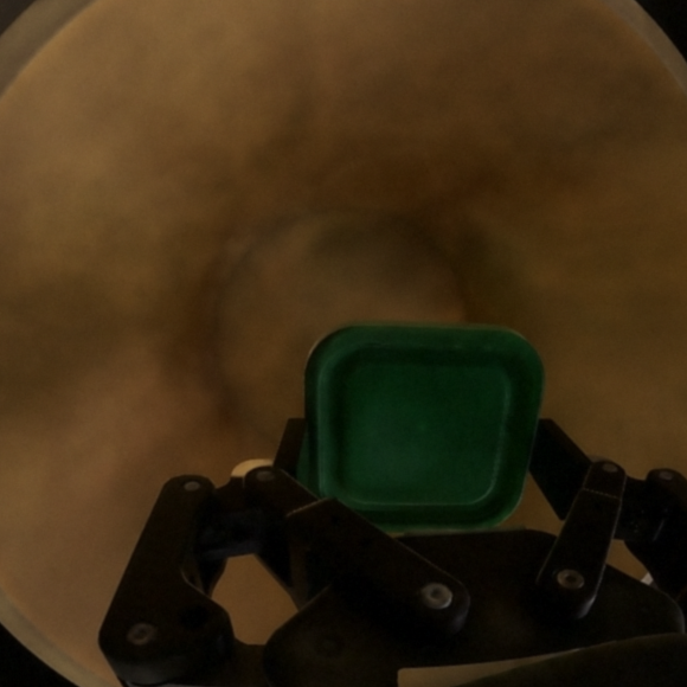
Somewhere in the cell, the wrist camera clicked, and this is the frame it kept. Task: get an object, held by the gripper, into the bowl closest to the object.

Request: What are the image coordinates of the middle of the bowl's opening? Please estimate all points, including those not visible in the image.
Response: [399, 390]
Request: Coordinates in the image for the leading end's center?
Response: [421, 431]
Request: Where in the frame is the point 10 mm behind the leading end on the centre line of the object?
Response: [424, 444]
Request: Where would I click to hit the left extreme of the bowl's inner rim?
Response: [82, 406]
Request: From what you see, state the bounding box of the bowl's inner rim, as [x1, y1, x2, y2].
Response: [79, 69, 632, 619]
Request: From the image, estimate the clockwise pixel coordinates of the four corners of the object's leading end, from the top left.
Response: [304, 317], [544, 327], [509, 519], [309, 517]
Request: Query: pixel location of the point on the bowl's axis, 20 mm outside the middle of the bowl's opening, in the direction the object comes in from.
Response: [416, 408]
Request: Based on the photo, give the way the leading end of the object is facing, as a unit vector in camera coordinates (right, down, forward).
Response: [0.06, -0.33, 0.94]
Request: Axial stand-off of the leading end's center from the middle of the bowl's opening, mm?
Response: 11.1 mm
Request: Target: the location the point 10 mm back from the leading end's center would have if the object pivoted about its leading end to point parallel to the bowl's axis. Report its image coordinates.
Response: [430, 442]
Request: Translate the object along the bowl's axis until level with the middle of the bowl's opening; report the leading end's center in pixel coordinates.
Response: [411, 420]
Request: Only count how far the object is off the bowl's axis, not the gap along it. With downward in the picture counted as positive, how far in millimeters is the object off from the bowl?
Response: +12.7 mm
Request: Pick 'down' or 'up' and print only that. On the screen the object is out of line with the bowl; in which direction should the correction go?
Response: up
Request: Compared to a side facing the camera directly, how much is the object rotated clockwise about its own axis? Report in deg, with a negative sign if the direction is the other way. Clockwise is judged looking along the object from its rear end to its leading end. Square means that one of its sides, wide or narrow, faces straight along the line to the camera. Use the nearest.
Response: 17
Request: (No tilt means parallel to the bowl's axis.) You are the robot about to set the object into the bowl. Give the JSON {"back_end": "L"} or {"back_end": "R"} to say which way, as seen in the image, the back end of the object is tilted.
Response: {"back_end": "L"}
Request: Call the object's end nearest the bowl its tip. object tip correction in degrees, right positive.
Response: -13
